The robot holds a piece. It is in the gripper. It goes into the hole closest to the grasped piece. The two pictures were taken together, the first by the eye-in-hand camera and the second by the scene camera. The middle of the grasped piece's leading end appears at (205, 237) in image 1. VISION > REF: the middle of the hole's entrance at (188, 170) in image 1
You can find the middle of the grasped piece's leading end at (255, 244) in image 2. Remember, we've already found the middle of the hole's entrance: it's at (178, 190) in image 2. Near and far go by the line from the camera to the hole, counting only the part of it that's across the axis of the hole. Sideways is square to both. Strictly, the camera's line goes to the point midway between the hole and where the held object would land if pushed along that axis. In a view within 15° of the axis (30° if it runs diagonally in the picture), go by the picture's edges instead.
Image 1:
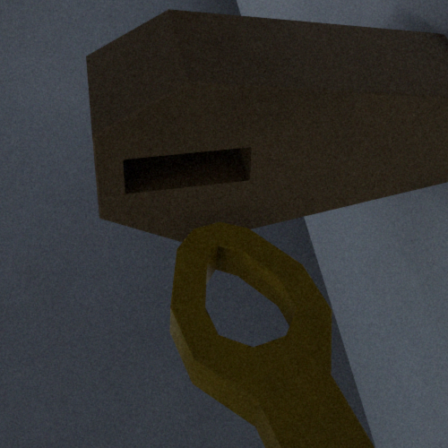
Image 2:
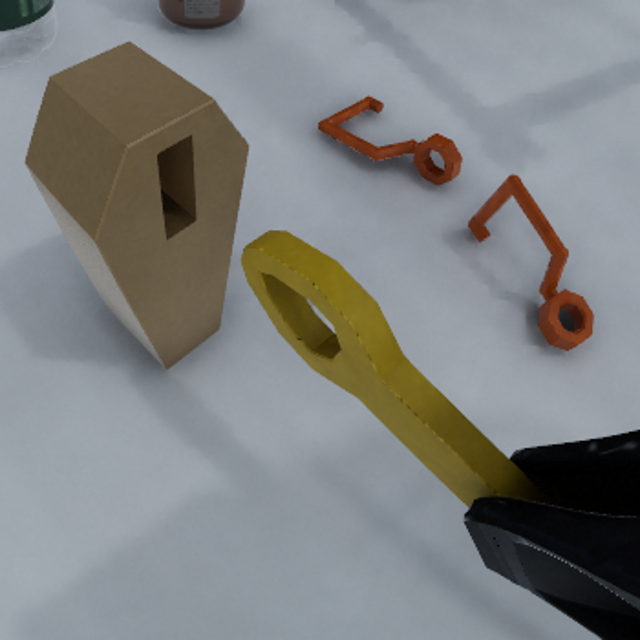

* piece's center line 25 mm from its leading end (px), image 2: (330, 325)
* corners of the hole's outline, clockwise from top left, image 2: (156, 154), (192, 134), (196, 220), (166, 240)
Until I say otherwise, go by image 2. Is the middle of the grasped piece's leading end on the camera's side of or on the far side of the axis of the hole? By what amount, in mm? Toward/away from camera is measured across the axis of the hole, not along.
0.8 mm to the far side
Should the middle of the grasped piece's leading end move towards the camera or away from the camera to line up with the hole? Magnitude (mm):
0.8 mm towards
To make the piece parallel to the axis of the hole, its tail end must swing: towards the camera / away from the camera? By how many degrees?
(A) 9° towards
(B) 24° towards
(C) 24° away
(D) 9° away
A
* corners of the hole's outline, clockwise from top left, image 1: (122, 159), (251, 147), (249, 180), (125, 194)
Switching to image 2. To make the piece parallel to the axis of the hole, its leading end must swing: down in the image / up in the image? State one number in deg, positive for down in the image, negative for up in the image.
9
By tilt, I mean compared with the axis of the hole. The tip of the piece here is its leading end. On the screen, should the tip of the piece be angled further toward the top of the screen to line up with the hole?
No
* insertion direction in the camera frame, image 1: [-0.25, -0.56, 0.79]
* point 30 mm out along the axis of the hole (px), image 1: (210, 260)
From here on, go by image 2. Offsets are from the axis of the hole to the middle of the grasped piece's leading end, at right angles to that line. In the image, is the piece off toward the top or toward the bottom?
Top
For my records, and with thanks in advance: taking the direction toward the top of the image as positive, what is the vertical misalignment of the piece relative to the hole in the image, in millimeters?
+1.6 mm
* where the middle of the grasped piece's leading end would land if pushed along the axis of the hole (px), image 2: (184, 186)
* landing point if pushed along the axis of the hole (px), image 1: (188, 164)
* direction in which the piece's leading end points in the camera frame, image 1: [-0.45, -0.57, 0.69]
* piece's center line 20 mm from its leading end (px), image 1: (244, 309)
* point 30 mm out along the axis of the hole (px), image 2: (265, 261)
